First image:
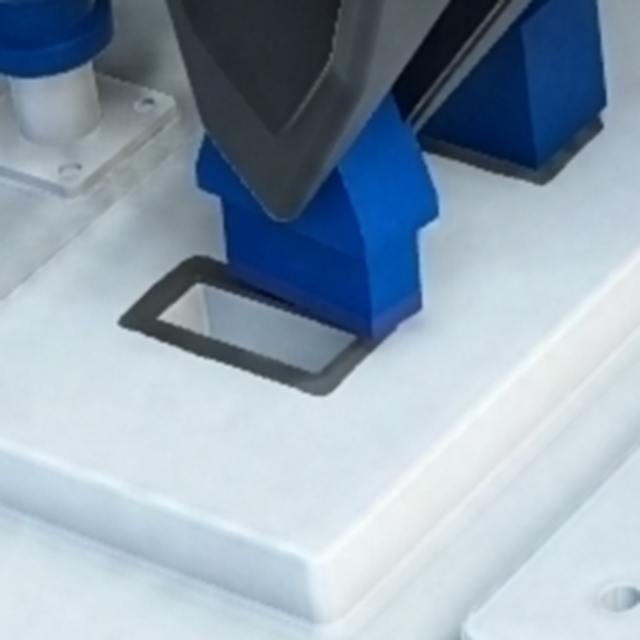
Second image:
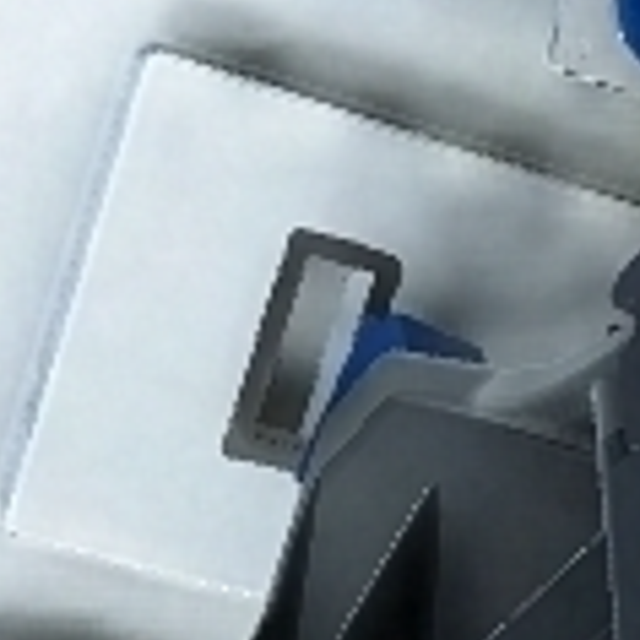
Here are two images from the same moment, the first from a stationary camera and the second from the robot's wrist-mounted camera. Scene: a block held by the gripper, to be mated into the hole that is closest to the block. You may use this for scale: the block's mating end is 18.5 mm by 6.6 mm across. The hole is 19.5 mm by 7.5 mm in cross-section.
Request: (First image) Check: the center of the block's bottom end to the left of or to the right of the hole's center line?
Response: right
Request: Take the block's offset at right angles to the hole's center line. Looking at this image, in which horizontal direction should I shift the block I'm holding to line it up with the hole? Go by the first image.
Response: To the left.
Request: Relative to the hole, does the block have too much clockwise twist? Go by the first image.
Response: Yes.
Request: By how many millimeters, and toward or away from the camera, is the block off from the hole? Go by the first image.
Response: 2 mm away from the camera.
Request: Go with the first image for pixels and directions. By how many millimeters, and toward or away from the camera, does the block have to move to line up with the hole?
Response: 2 mm toward the camera.
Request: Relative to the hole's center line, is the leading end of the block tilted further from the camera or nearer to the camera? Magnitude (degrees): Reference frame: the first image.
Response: nearer, 3°
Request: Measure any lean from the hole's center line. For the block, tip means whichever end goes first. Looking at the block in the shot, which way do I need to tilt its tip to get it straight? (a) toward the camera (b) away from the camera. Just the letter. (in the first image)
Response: b
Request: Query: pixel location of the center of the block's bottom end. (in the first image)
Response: [324, 291]
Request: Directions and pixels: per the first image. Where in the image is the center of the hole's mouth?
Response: [255, 323]
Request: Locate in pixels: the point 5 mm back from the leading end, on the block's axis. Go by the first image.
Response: [320, 244]
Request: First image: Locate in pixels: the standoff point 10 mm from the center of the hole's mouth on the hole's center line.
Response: [241, 233]
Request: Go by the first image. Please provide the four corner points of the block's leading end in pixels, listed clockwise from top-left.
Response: [227, 273], [277, 243], [423, 308], [373, 340]
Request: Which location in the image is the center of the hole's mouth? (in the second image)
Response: [314, 355]
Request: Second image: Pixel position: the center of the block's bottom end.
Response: [358, 407]
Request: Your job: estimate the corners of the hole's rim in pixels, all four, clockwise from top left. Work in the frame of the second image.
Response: [308, 253], [377, 274], [319, 455], [250, 436]
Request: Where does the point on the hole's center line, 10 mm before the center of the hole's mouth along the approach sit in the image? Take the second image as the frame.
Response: [334, 371]
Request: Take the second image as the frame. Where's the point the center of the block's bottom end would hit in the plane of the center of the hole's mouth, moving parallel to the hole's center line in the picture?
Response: [356, 405]
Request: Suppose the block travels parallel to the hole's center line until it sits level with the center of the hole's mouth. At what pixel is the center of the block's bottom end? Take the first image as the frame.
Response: [325, 299]
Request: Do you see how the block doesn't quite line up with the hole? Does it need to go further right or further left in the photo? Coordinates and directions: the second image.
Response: It needs to go further left.
